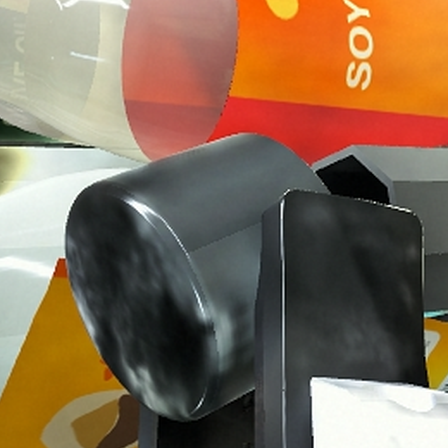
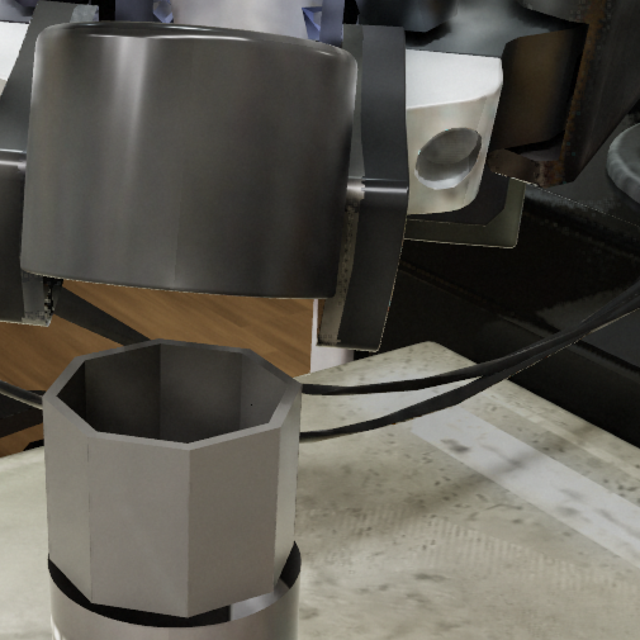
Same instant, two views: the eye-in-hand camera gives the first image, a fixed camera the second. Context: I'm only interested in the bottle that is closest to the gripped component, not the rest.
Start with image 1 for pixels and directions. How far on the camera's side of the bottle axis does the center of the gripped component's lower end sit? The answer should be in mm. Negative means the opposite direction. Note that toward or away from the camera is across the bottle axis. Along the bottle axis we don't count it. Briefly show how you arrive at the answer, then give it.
Image 1: leading end at (276, 241), bottle at (344, 237)
Image 2: leading end at (177, 284), bottle at (172, 390)
Let g be the gap along the axis, d the offset away from image 1's camera, and s the offset downward in image 1
s ≈ 0.2 mm
In image 1 it looks 9.9 mm out along the axis: 0.79 g + 0.61 d = 9.9
In image 2 it looks 0.4 mm across the axis (right is positive): 0.9 d + 0.44 s = 0.4
Solving: g = 12.3 mm, d = 0.3 mm
Final answer: -0.3
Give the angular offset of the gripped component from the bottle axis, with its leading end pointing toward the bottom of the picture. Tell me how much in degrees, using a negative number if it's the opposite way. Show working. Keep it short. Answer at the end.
Leading end at (276, 241)
20 mm back along its center line: (160, 294)
If it were straight, that would be at (148, 246)
The difference has a component of 48.3 px toward the bottom of the picture
At about 7.69 px/mm, that's 48.3 / 7.69 = 6.3 mm
Its rear end leans asin(6.3 / 20) = 18° that way, so its leading end points toward the top of the picture
Final answer: -18
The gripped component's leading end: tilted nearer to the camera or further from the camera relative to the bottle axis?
Further
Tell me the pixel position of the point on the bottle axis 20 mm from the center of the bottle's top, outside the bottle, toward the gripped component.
(231, 241)
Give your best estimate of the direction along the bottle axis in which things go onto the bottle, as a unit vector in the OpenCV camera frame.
[0.75, 0.05, 0.66]
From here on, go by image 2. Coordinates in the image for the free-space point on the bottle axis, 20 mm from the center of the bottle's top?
(174, 213)
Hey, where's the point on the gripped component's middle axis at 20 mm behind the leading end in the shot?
(195, 86)
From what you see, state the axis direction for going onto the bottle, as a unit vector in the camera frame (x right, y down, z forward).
[0.00, 0.85, 0.53]
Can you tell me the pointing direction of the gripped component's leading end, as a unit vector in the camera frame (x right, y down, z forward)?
[-0.09, 0.97, 0.24]
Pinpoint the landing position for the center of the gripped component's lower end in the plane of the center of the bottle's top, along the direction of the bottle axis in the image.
(176, 390)
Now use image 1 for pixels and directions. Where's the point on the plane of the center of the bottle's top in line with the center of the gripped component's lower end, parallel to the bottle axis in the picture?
(343, 238)
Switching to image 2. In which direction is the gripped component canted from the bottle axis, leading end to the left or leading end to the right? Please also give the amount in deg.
Left, 5 deg
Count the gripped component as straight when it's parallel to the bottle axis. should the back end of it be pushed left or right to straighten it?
left
